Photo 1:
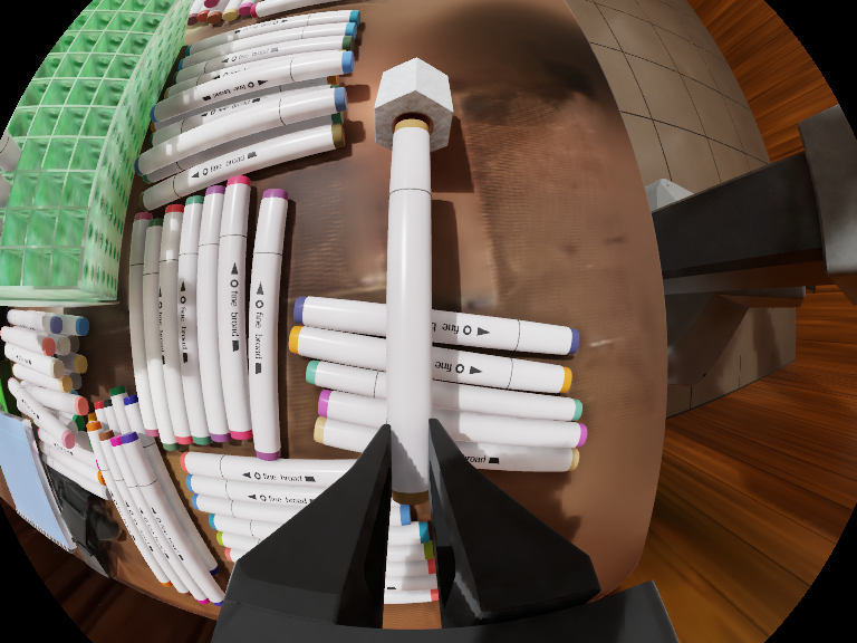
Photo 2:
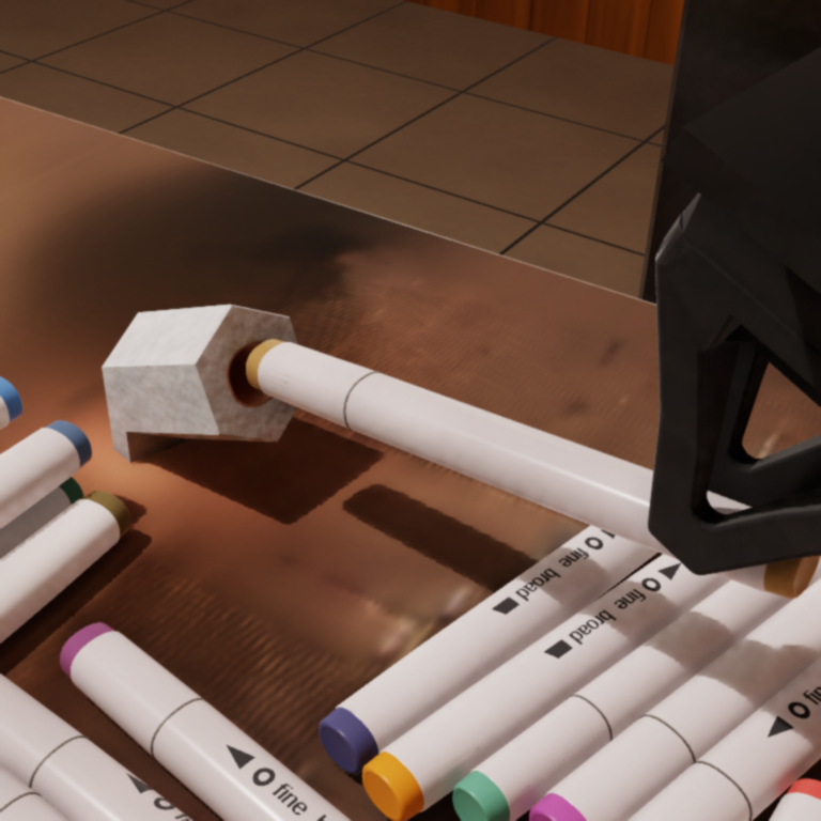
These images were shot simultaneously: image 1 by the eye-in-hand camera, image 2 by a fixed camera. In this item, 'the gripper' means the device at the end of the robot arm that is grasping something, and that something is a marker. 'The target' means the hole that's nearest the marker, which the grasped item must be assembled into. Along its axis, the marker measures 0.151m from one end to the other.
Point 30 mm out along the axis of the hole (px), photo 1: (411, 165)
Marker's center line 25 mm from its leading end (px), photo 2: (333, 388)
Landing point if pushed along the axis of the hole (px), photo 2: (250, 362)
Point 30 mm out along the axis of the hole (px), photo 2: (329, 372)

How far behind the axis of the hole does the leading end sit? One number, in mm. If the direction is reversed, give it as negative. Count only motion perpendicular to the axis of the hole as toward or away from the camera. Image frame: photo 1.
-3.5

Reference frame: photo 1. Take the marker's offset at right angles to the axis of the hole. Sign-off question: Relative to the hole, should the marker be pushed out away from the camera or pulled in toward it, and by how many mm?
Out away from the camera, 3.5 mm
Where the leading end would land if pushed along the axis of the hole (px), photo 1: (412, 120)
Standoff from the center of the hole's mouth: 5.9 mm
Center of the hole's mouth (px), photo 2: (255, 374)
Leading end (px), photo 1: (411, 127)
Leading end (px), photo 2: (263, 362)

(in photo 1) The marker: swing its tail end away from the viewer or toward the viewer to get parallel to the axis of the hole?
Toward
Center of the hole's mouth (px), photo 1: (412, 127)
